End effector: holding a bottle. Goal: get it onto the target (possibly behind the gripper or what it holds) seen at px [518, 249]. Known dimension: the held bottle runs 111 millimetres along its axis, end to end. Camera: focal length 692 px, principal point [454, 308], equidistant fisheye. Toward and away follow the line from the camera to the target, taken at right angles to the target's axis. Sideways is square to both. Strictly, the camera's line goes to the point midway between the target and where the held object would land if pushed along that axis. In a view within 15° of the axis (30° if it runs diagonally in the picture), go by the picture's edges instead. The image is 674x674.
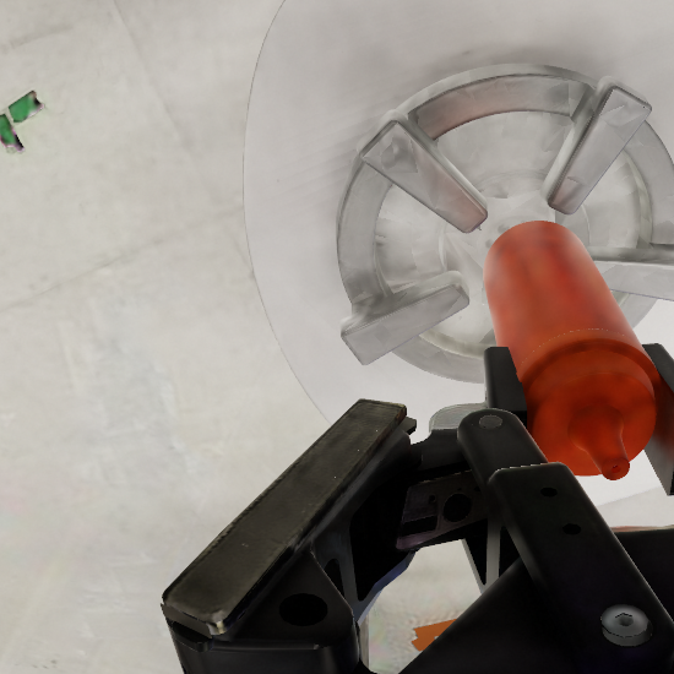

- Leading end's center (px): [536, 271]
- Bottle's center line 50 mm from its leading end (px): [561, 332]
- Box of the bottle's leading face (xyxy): [483, 219, 588, 320]
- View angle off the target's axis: 31 degrees
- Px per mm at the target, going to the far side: 2.3
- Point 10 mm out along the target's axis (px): [524, 262]
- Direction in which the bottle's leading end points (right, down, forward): [-0.03, -0.38, 0.93]
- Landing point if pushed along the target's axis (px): [522, 237]

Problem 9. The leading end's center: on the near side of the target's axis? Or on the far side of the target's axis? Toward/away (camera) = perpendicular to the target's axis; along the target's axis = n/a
Near side

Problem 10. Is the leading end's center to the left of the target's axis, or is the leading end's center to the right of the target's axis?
Right

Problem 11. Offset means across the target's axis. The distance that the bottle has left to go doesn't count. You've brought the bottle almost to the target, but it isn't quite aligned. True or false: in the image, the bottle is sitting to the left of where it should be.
False

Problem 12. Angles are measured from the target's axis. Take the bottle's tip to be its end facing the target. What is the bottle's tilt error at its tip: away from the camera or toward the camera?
The tip is off by 13° away from the camera.
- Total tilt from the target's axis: 13 degrees
